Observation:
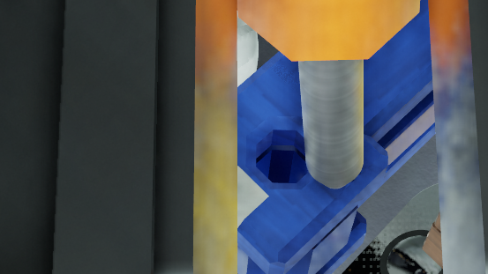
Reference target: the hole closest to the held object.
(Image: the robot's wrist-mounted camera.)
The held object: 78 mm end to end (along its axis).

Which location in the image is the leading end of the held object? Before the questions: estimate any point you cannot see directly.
[335, 177]
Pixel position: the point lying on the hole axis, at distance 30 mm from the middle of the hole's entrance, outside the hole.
[304, 31]
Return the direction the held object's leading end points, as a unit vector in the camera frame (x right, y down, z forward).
[0.04, 0.58, 0.81]
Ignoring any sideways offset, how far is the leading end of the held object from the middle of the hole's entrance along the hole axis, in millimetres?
8.2 mm
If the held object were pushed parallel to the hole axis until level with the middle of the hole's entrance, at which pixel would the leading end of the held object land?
[328, 204]
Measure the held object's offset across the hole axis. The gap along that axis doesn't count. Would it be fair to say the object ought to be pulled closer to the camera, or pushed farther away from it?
pushed
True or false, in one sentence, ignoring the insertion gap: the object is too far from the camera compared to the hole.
False, it is not too far from the camera.
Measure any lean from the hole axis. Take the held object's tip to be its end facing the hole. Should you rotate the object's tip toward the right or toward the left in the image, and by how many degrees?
Toward the left, 7°
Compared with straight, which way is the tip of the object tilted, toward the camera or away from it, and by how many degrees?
Toward the camera, 4°
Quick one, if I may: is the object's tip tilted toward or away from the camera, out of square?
Toward
